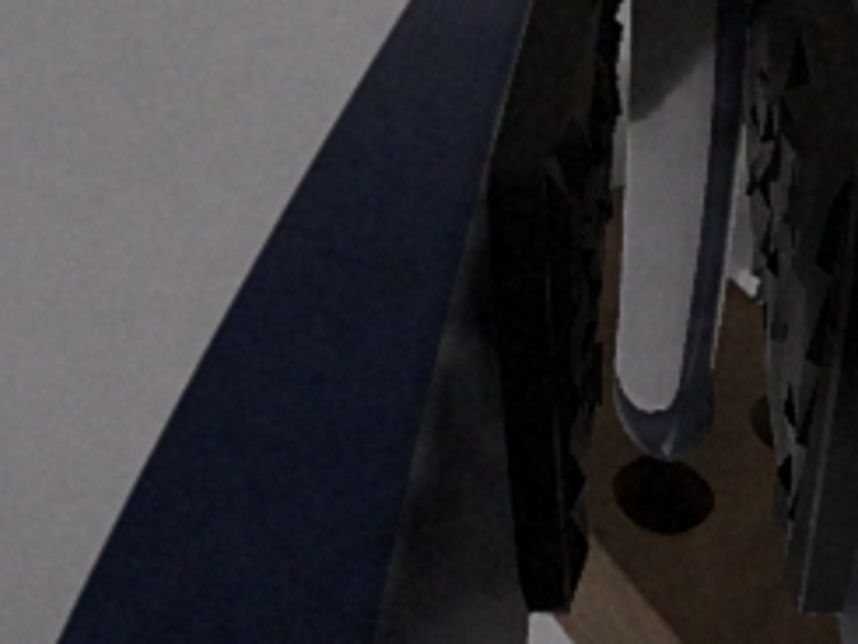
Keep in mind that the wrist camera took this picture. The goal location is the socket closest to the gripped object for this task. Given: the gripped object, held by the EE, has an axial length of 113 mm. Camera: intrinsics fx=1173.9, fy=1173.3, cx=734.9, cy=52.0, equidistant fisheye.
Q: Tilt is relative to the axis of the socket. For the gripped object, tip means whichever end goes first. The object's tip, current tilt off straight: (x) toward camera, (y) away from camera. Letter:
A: y
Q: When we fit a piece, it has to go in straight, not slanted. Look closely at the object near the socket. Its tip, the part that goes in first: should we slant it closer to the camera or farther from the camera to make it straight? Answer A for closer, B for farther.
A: A
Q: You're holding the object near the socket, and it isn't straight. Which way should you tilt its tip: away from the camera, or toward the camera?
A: toward
